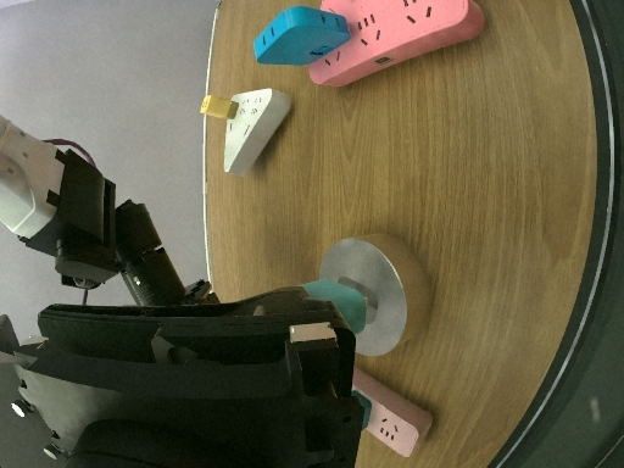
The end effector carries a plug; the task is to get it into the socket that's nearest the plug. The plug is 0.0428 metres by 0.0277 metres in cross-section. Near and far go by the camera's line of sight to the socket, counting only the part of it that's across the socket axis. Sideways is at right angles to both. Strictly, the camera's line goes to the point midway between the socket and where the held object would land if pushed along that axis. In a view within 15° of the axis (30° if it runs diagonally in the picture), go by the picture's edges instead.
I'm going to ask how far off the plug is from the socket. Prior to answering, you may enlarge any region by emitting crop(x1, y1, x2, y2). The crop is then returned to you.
crop(300, 170, 470, 340)
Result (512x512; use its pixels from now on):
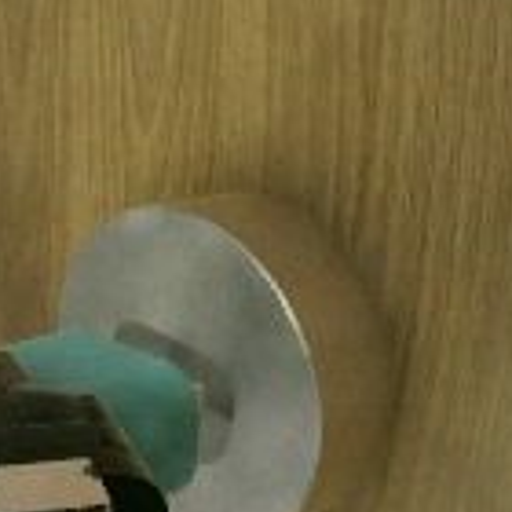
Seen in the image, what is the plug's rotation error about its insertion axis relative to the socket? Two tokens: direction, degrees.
anticlockwise 6
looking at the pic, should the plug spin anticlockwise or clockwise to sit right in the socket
clockwise
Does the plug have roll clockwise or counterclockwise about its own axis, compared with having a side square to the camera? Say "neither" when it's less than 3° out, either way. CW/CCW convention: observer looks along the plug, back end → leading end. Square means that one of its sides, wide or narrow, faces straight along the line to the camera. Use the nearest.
Clockwise
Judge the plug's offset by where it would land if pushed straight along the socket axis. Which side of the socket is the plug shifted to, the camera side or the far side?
The camera side, 21.9 mm.
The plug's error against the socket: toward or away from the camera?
Toward
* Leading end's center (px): [181, 386]
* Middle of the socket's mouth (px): [167, 391]
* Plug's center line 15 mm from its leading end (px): [129, 405]
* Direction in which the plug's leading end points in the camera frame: [0.82, -0.11, 0.56]
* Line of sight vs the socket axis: 49°
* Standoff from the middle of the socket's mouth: 14.6 mm
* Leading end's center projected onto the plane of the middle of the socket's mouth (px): [225, 369]
